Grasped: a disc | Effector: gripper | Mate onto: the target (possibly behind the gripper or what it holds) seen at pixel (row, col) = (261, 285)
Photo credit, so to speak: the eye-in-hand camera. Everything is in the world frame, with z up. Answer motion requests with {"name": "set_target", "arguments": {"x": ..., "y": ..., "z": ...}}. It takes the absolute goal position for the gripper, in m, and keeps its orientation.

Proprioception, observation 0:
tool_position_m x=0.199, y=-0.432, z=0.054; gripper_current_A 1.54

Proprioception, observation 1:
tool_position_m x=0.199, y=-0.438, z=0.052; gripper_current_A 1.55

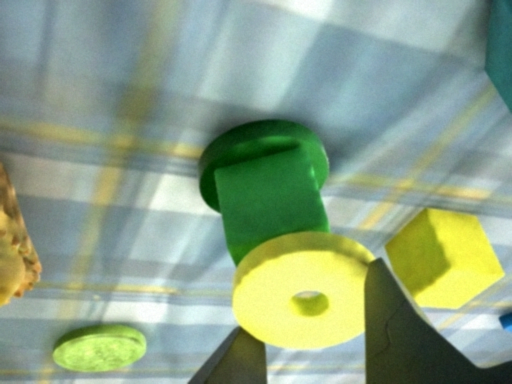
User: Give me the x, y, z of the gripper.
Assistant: x=0.199, y=-0.438, z=0.052
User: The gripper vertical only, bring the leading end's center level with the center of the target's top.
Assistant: {"name": "set_target", "arguments": {"x": 0.199, "y": -0.438, "z": 0.044}}
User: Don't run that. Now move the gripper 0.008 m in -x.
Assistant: {"name": "set_target", "arguments": {"x": 0.191, "y": -0.438, "z": 0.052}}
